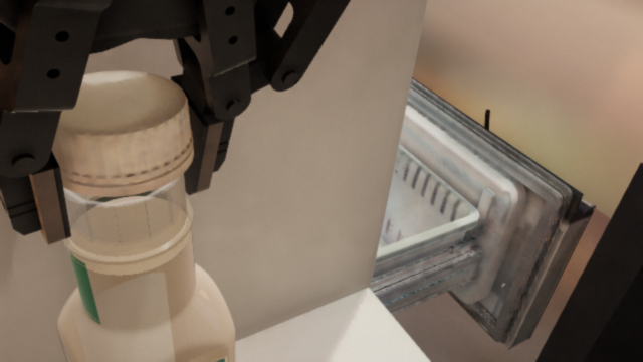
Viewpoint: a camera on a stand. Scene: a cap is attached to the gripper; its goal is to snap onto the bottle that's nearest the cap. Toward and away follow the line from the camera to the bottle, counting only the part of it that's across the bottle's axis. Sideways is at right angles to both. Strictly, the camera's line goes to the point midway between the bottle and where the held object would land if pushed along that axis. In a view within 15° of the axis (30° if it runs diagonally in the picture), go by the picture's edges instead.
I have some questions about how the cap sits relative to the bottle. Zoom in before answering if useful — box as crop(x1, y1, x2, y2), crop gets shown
crop(10, 20, 260, 270)
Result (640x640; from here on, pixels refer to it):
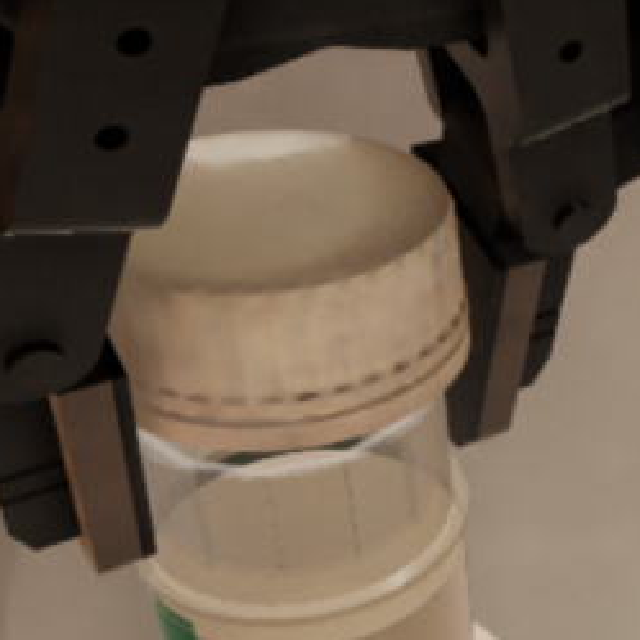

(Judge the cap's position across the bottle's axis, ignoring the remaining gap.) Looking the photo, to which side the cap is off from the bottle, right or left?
Right

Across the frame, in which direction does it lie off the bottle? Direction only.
right

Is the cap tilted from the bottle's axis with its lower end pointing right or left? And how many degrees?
0.4 degrees right

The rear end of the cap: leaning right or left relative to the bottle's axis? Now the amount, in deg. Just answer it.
0.4 degrees left

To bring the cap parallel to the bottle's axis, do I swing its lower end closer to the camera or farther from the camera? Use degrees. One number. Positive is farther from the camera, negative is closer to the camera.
+1.3

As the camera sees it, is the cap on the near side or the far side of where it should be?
the near side
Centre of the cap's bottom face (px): [290, 347]
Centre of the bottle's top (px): [282, 383]
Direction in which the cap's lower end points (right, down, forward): [-0.07, 0.81, 0.58]
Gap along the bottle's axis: 8.2 mm
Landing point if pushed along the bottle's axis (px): [299, 404]
